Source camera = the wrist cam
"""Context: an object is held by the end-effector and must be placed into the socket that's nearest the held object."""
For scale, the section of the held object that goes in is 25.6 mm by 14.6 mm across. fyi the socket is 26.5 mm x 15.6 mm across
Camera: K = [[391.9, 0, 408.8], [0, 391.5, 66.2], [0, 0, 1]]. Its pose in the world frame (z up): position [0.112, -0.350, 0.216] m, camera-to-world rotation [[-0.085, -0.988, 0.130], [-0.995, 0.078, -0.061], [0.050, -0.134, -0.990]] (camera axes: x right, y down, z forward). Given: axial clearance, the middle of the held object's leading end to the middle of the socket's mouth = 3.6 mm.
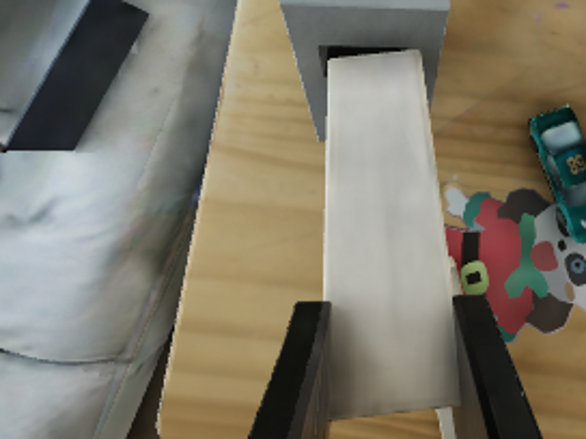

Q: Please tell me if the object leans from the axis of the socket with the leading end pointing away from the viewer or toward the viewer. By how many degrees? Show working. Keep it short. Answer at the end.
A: Leading end at (377, 67)
50 mm back along its center line: (388, 254)
If it were straight, that would be at (368, 253)
The difference has a component of 2.6 px away from the viewer
At about 1.04 px/mm, that's 2.6 / 1.04 = 2.5 mm
Its rear end leans asin(2.5 / 50) = 3° that way, so its leading end points toward the viewer
So: 3° toward
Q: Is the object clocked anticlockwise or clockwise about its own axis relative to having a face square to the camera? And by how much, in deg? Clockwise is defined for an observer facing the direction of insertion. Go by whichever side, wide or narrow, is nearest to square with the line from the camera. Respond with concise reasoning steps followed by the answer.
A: Across its leading end, its midline runs from (333, 71) to (420, 62)
Square to the camera, that would run from (332, 69) to (420, 64)
So it's rolled about 5° anticlockwise
So: 5° anticlockwise
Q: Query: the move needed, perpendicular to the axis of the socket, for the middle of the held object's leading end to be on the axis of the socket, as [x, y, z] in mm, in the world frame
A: [-1.0, 4.0, -2.5]
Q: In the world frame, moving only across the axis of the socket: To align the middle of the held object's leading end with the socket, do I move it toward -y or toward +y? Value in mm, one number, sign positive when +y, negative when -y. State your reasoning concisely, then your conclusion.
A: Move to the right ≈ -3.7 mm, along [-0.13, -0.99, -0.05]
Move away from the viewer ≈ 3.1 mm, along [-0.48, 0.11, -0.87]
y: -3.7 × -0.99 + 3.1 × 0.11 = 4.0 mm
So: +4.0
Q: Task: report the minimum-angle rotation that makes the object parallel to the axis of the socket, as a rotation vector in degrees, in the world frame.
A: [-2, 3, -4]
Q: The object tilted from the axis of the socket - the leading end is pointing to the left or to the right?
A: left
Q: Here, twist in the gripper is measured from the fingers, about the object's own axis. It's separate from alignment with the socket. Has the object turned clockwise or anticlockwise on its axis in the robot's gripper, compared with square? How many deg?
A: 5° anticlockwise
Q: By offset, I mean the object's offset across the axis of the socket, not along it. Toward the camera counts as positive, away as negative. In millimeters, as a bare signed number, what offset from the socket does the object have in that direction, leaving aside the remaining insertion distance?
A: 3.1
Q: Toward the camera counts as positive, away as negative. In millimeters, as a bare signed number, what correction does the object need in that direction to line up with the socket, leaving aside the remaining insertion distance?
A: -3.1
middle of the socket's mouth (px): (364, 63)
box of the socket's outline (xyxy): [317, 45, 410, 79]
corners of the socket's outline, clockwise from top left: (317, 45), (410, 47), (407, 79), (323, 77)
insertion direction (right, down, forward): [-0.01, -0.80, 0.60]
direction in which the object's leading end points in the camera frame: [-0.09, -0.83, 0.55]
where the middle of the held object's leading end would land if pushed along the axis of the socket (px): (377, 57)
